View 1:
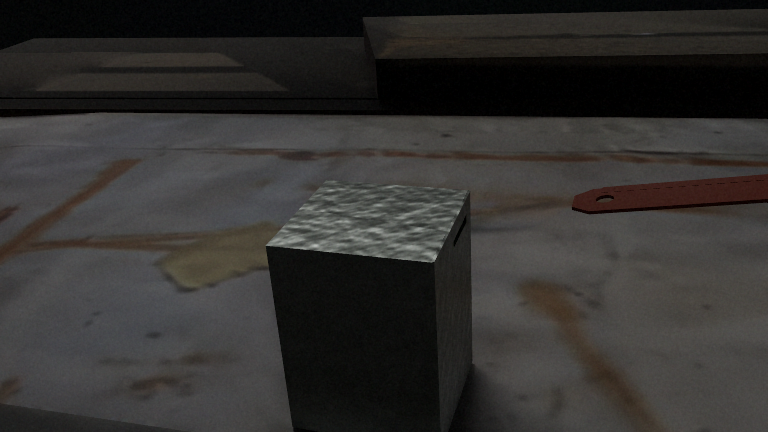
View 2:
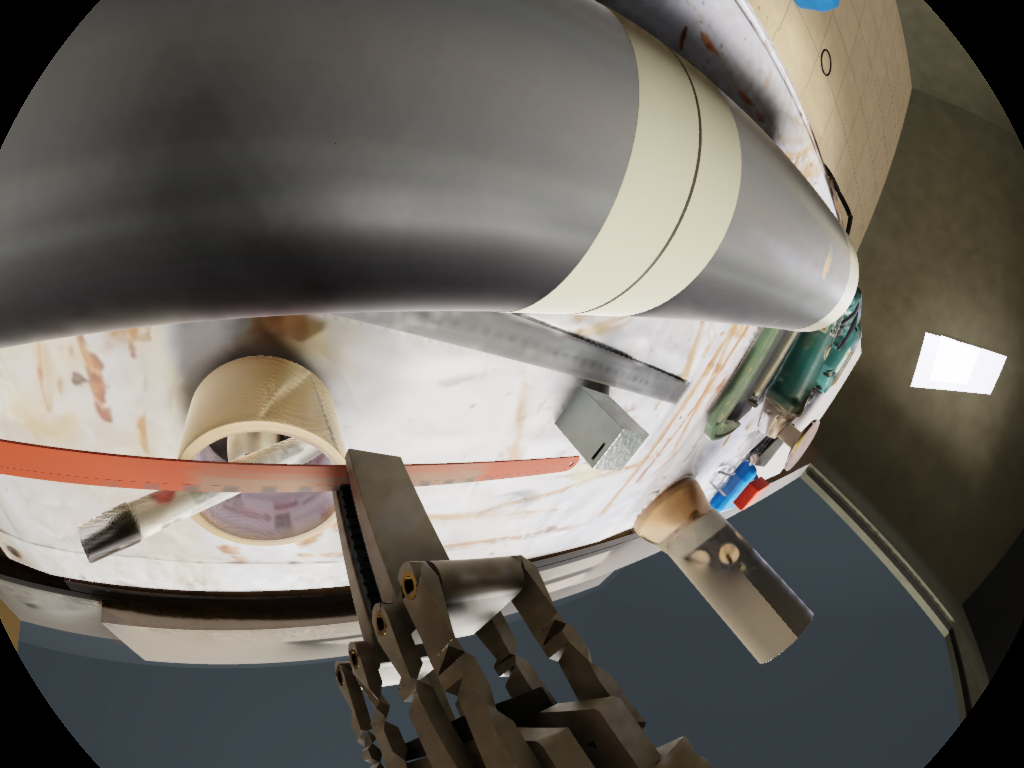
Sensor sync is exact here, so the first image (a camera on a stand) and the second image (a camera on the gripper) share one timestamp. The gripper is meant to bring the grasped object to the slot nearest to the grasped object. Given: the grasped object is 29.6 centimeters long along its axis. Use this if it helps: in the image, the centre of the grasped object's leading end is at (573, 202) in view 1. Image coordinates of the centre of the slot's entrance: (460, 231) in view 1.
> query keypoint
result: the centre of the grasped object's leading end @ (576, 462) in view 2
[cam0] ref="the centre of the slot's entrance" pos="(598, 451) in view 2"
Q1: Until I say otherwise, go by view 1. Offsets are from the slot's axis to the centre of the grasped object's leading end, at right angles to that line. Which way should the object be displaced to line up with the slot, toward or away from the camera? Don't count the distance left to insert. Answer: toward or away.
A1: toward

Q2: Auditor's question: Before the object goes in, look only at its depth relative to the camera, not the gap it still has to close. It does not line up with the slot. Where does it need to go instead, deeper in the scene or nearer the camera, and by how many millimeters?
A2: Nearer the camera, 2.8 mm

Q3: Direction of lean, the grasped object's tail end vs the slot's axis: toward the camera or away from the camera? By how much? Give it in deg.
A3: toward, 6 degrees

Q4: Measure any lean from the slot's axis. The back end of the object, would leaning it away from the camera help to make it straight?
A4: Yes

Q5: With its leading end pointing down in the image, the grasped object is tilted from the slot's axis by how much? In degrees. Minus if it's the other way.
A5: 8

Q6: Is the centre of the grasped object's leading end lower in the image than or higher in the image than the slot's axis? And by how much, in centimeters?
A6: higher, 0.87 cm

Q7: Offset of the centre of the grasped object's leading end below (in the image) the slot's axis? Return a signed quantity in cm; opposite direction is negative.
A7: -0.87
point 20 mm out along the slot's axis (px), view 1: (546, 239)
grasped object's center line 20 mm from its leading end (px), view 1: (666, 195)
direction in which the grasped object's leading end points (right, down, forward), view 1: [-0.92, 0.07, 0.39]
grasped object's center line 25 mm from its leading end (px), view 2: (555, 465)
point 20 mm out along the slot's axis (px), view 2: (581, 449)
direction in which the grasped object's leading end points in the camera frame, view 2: [0.63, 0.12, 0.77]
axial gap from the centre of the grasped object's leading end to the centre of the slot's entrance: 2.50 cm
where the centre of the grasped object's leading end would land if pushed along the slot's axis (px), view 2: (598, 464)
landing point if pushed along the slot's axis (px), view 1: (465, 194)

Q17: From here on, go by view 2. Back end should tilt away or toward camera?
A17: away

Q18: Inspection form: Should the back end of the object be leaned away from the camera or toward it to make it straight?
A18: The back end should be leaned 9° away from the camera.
